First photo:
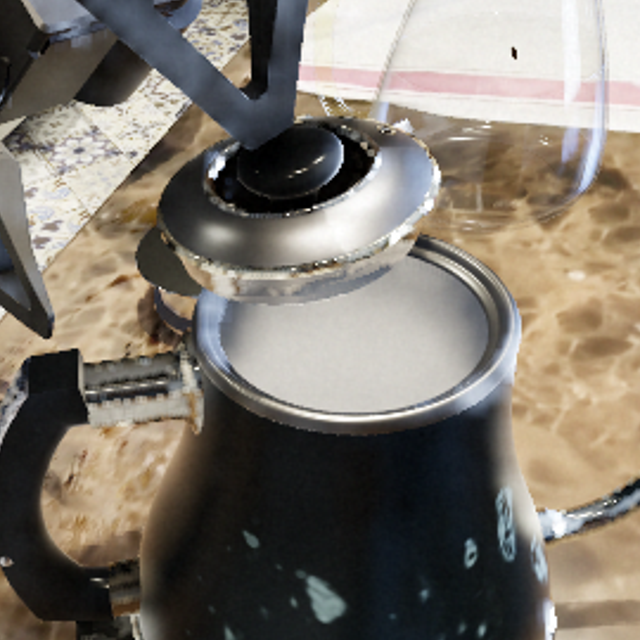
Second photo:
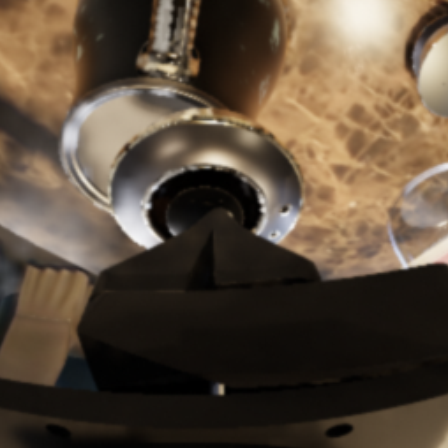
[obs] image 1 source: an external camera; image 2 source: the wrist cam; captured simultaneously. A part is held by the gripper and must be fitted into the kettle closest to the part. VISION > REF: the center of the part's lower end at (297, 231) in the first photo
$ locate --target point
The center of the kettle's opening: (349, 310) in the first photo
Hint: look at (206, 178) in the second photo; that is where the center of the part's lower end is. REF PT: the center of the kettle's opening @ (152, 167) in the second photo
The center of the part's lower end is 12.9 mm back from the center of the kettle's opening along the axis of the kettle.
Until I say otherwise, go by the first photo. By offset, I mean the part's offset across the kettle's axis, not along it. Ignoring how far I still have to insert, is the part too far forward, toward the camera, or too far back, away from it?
It's too far back.

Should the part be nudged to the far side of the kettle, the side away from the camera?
No

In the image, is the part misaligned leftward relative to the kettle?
Yes

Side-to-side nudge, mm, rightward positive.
15.8 mm

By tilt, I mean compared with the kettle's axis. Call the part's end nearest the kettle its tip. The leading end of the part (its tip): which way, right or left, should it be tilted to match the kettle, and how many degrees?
Left, 6°

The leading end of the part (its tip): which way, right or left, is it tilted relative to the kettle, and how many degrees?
Right, 6°
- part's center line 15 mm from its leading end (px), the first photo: (292, 188)
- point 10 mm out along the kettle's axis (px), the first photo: (351, 282)
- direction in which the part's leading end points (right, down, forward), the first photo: [0.24, 0.68, 0.69]
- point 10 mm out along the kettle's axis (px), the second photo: (149, 182)
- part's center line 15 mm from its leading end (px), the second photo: (205, 202)
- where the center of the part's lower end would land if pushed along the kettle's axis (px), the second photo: (207, 158)
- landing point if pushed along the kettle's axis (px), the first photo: (296, 267)

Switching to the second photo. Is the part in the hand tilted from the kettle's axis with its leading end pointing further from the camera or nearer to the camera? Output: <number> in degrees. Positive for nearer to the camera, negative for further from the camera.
-6

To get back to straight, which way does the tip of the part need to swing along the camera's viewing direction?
Toward the camera

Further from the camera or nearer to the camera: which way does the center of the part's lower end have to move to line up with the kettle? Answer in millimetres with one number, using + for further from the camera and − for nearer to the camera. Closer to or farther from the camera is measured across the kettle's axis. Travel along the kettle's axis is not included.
10.3
